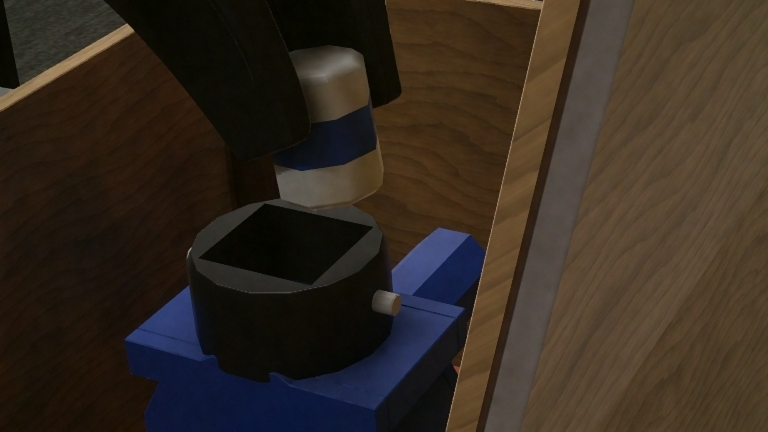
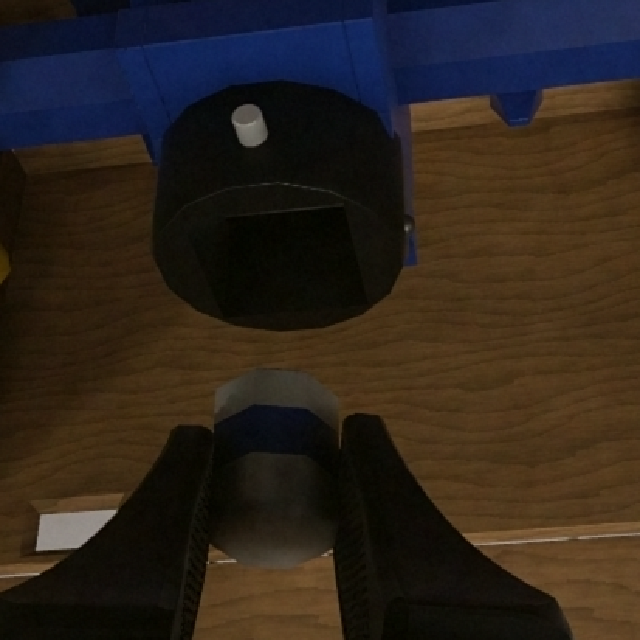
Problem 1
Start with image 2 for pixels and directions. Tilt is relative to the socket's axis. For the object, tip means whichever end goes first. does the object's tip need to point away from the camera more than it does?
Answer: no

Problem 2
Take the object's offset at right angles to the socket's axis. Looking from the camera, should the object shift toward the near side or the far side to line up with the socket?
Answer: Near side

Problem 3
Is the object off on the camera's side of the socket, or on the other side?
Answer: the other side

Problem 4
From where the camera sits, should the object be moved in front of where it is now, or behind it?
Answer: in front
